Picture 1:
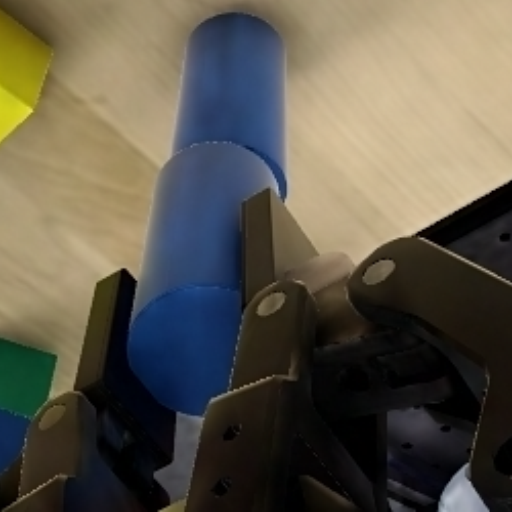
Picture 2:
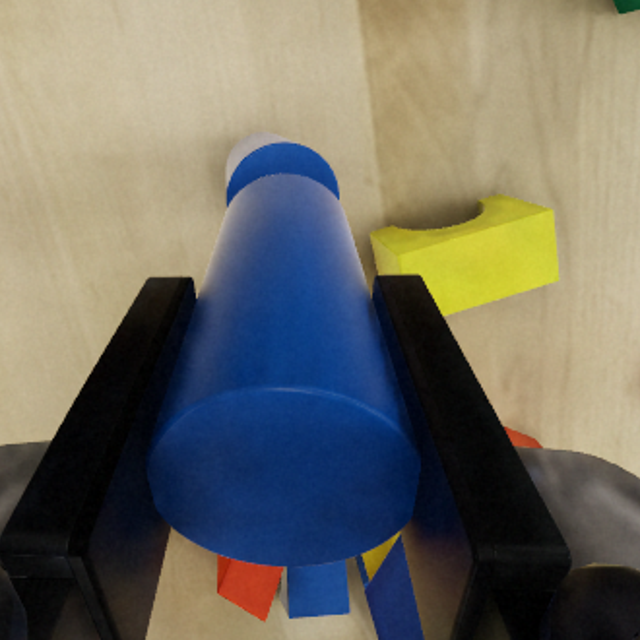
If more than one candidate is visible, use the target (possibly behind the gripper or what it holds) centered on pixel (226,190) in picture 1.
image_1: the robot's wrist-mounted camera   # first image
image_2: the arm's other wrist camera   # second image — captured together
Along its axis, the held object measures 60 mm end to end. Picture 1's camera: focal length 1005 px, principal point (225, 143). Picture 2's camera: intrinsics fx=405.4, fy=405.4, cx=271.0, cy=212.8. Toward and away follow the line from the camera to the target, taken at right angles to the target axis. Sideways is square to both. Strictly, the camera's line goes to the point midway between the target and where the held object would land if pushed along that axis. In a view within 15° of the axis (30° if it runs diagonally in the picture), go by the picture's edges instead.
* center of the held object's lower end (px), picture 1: (216, 197)
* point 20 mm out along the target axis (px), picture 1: (222, 248)
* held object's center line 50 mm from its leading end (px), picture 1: (209, 322)
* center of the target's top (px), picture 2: (283, 200)
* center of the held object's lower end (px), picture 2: (285, 231)
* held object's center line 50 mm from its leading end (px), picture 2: (283, 413)
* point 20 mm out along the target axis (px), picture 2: (297, 220)
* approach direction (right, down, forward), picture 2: [-0.11, -0.24, 0.97]
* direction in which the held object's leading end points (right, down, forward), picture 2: [0.03, -0.41, 0.91]
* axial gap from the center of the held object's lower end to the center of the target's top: 8.9 mm
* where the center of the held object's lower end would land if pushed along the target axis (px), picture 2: (280, 221)
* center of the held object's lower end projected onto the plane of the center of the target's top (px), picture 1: (218, 173)

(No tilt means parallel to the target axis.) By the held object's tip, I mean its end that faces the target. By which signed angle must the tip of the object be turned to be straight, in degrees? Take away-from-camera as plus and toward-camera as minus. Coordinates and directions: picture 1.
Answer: -13.6°

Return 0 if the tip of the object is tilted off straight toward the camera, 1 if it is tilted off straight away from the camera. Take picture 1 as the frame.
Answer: 1

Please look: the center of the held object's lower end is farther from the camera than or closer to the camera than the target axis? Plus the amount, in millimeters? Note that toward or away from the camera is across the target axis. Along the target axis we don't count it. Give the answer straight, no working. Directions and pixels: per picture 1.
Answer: closer, 5.2 mm

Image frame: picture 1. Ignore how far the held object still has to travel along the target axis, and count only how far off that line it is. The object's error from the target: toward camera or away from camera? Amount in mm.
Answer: Toward camera, 5.2 mm.

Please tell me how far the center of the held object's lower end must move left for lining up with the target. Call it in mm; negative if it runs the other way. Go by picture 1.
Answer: -2.4

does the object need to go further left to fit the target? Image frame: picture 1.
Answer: no

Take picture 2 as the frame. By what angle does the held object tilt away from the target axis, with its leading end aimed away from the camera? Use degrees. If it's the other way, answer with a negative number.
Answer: -5.5
